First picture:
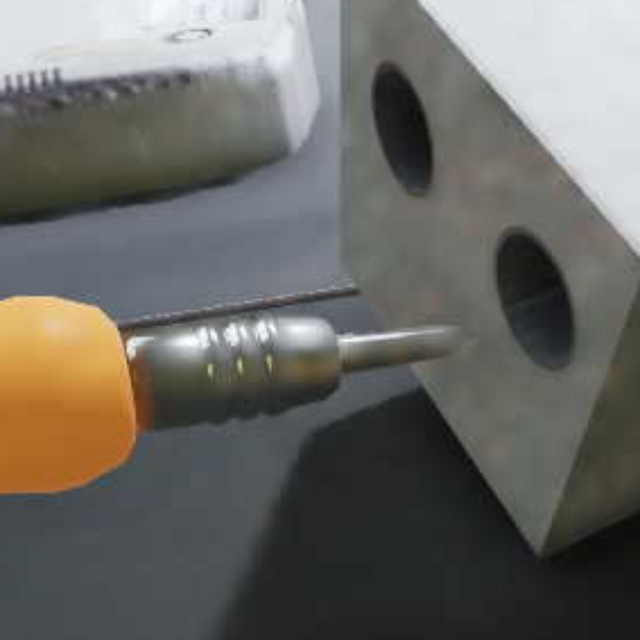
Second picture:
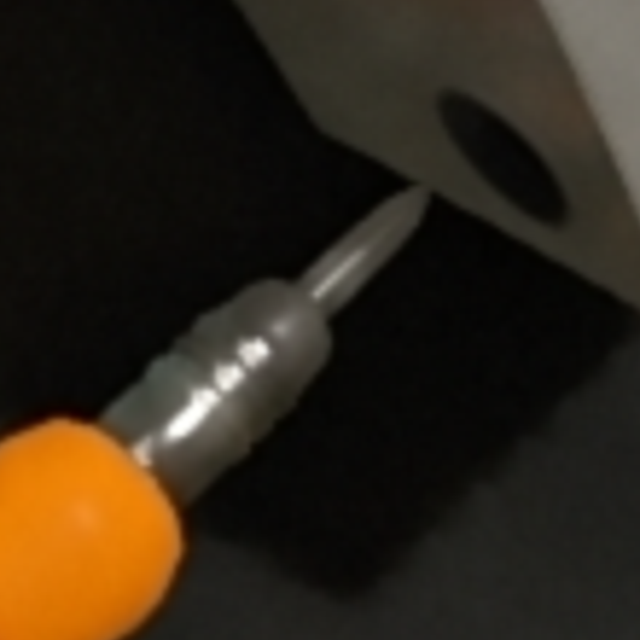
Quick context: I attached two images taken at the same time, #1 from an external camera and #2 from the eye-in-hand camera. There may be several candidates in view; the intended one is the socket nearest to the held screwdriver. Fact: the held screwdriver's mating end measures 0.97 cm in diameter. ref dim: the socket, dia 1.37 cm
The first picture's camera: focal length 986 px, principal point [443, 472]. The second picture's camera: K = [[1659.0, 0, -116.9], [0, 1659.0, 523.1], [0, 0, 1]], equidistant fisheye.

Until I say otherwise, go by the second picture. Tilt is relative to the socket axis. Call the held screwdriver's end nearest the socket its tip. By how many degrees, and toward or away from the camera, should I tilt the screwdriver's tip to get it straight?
12.4 degrees, toward the camera.

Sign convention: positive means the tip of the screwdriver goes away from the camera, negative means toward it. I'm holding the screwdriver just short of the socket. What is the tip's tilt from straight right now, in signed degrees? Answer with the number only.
12.4

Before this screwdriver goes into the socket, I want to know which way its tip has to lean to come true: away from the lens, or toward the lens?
Toward the lens

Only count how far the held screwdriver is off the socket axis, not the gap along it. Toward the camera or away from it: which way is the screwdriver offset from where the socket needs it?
Away

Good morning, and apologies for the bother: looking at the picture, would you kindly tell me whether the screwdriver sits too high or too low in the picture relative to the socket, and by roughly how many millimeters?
Too high, by 2.6 mm

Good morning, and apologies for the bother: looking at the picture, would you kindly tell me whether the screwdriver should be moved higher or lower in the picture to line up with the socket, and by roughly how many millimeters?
Lower, by 2.6 mm

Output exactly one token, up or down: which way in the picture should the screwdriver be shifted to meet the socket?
down
